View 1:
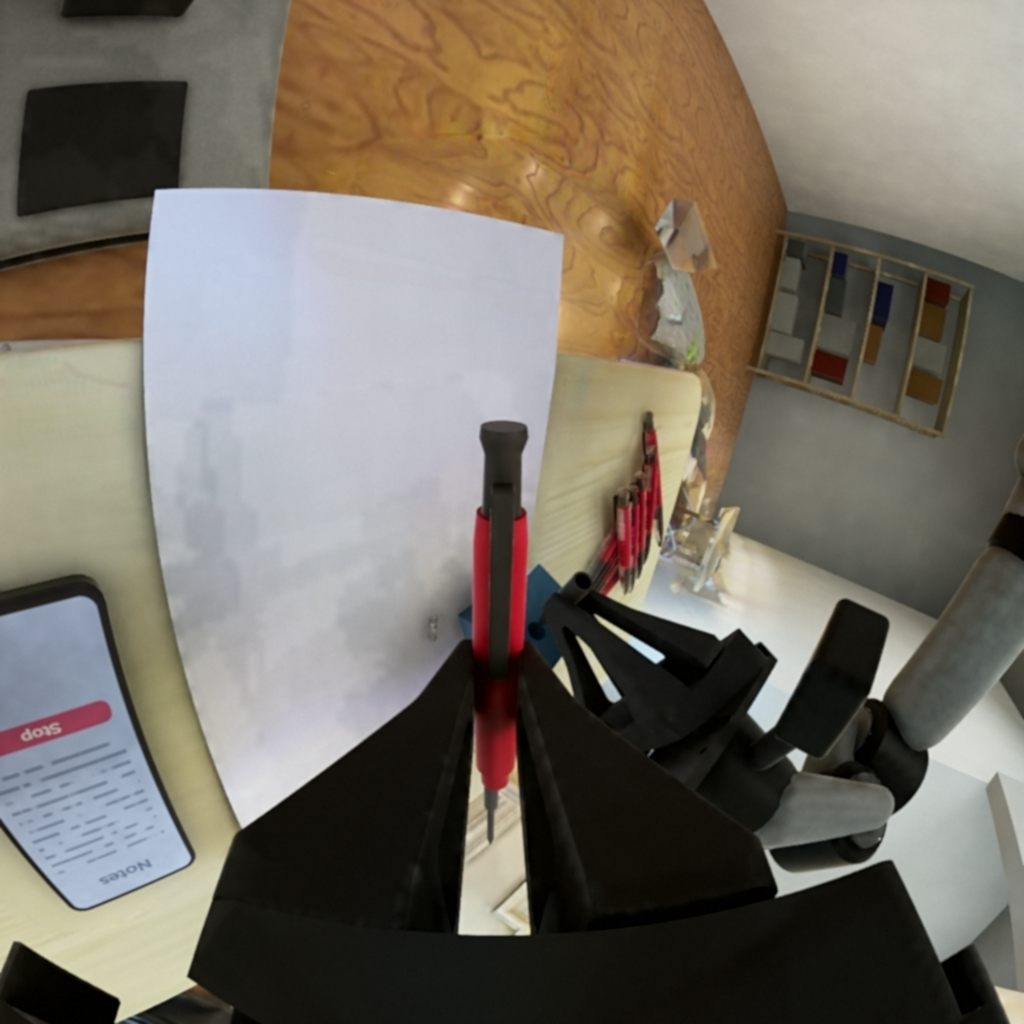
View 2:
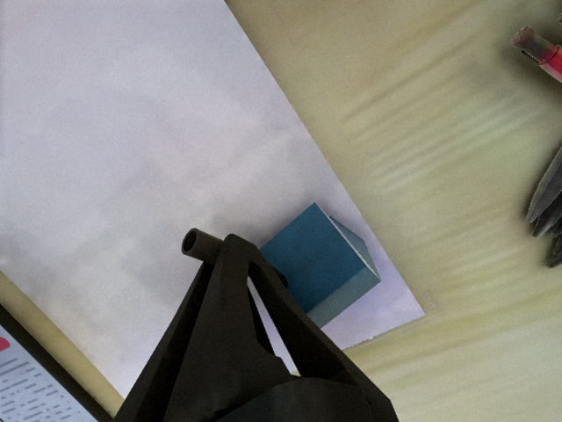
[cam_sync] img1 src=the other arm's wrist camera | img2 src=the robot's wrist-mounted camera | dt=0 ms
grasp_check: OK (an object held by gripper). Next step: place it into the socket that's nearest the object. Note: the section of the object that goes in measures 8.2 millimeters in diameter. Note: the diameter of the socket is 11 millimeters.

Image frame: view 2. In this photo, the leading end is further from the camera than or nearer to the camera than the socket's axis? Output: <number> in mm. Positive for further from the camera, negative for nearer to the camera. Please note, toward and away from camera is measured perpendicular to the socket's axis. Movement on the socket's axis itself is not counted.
-1.2

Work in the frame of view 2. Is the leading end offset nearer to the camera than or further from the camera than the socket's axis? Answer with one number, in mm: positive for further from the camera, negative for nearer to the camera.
-1.2

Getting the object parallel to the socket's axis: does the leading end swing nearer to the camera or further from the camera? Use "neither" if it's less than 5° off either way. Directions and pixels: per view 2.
further
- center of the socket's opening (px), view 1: (536, 630)
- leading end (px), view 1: (539, 624)
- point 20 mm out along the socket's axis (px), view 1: (558, 615)
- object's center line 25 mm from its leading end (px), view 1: (558, 605)
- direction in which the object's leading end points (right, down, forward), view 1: [-0.33, 0.56, 0.76]
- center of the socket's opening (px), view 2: (277, 285)
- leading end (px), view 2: (283, 278)
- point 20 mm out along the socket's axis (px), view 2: (253, 273)
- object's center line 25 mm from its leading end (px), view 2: (243, 262)
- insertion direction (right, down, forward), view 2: [0.50, 0.43, 0.76]
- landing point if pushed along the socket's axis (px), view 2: (283, 278)
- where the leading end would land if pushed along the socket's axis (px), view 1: (539, 625)

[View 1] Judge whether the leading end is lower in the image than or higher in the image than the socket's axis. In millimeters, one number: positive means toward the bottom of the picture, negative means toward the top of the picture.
-1.7
